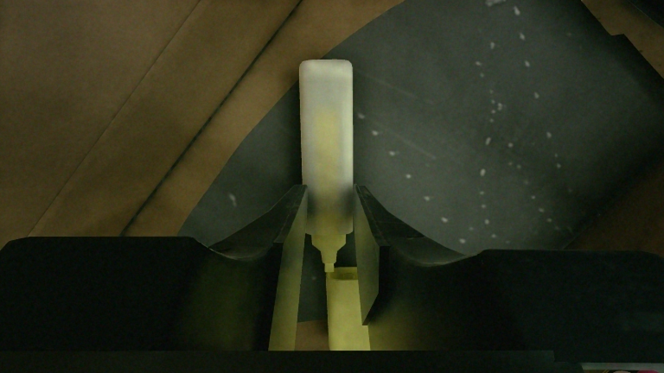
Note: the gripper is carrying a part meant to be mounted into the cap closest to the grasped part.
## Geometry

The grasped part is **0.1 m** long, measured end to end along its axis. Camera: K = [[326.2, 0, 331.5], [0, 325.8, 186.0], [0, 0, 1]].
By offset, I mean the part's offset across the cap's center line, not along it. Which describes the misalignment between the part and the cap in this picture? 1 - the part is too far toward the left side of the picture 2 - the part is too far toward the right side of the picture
1
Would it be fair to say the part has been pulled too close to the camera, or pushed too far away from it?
pulled
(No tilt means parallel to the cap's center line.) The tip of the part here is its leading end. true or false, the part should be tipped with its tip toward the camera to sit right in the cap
true
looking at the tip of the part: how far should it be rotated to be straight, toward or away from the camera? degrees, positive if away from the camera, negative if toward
-4.2°
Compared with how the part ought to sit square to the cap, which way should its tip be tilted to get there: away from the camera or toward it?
Toward it
